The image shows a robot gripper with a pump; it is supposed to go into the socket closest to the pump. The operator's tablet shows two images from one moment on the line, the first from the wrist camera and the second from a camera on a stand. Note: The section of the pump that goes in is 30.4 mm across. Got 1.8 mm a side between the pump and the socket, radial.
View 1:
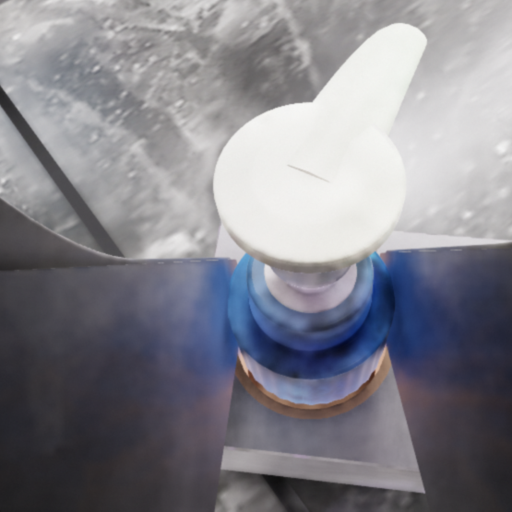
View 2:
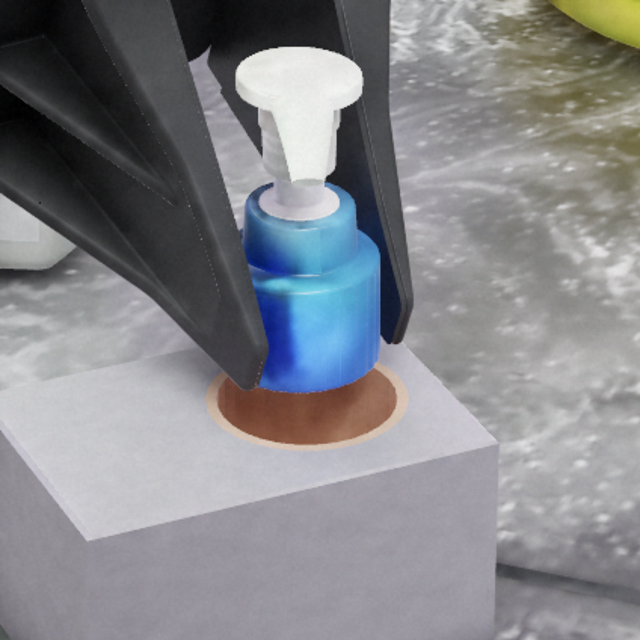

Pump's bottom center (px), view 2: (298, 354)

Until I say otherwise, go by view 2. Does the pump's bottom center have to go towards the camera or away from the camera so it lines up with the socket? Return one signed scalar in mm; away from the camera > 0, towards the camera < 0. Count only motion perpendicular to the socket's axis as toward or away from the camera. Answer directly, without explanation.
-2.4

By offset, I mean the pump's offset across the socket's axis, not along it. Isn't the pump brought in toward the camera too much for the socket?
No

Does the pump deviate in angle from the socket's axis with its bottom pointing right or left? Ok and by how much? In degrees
0°
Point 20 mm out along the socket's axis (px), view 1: (311, 298)
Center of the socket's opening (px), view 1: (311, 332)
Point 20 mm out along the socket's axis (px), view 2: (307, 304)
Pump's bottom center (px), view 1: (311, 333)
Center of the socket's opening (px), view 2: (306, 398)
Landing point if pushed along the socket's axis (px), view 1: (311, 345)
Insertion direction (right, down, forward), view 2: [-0.03, 0.86, 0.51]

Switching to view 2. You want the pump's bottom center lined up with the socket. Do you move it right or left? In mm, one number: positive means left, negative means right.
-1.5

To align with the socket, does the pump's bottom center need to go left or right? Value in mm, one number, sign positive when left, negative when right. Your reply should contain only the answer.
-1.5
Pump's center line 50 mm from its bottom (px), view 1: (310, 205)
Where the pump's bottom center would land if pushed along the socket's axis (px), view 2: (298, 391)
